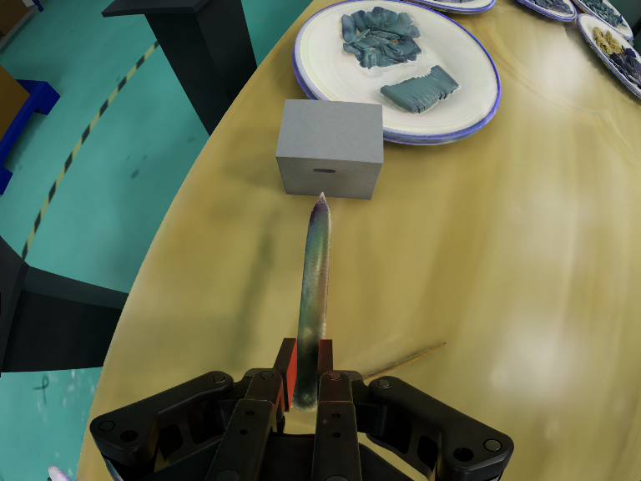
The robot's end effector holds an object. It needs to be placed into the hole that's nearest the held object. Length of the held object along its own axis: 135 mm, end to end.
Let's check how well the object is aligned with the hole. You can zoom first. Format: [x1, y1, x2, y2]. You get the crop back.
[270, 140, 420, 290]
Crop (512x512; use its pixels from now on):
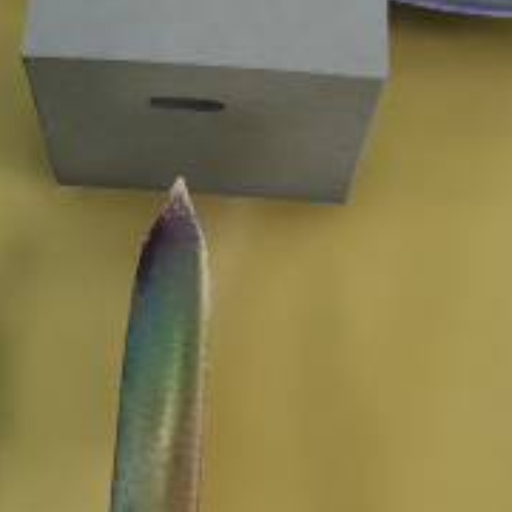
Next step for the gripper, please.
Swing the object's rear end 9° further from the camera, pivoting on its leading end. Move the object 5.3 mm nearer to the camera. Then slide it straight in.
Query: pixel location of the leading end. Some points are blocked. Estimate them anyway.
[180, 176]
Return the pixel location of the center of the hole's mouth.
[185, 104]
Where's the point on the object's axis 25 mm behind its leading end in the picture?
[170, 292]
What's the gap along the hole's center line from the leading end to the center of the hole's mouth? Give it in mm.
13.1 mm
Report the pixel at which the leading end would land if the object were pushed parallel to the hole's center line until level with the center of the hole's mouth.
[185, 116]
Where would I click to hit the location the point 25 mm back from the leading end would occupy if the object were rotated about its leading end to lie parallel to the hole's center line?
[170, 300]
